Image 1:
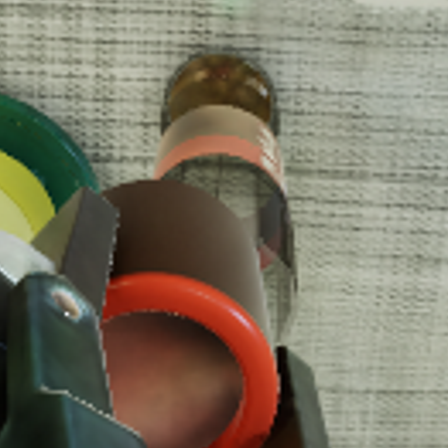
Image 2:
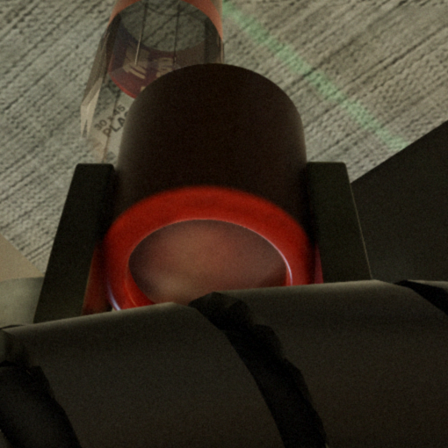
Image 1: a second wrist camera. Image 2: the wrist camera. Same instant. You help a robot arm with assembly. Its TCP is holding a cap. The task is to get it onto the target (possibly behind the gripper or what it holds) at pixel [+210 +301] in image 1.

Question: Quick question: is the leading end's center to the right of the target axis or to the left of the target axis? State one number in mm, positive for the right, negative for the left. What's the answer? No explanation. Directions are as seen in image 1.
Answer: -10.9

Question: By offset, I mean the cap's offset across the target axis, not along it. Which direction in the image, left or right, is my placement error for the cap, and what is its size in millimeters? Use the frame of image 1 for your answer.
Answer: Left, 10.9 mm

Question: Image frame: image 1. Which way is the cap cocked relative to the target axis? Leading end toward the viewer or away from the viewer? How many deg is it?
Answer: 2 deg away

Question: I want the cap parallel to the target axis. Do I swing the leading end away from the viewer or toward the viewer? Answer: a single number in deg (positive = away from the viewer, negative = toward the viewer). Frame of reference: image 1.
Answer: -2

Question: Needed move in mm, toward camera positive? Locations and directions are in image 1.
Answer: -7.3 mm

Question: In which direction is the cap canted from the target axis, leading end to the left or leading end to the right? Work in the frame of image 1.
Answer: left

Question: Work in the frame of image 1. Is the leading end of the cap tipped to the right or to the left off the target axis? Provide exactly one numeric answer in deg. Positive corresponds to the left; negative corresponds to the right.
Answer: 3
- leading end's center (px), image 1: [154, 276]
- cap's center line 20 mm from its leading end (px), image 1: [149, 333]
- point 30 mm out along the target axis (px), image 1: [201, 398]
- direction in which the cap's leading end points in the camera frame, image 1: [0.05, -0.22, 0.97]
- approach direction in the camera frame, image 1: [0.11, -0.25, 0.96]
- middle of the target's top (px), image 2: [153, 125]
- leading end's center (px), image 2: [212, 140]
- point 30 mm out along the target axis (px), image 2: [143, 213]
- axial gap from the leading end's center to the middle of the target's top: 6.5 mm
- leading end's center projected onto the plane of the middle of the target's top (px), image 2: [212, 123]
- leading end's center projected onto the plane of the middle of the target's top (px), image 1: [158, 259]

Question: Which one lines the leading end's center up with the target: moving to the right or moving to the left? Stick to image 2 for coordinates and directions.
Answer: left

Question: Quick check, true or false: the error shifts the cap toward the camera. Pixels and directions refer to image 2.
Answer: True
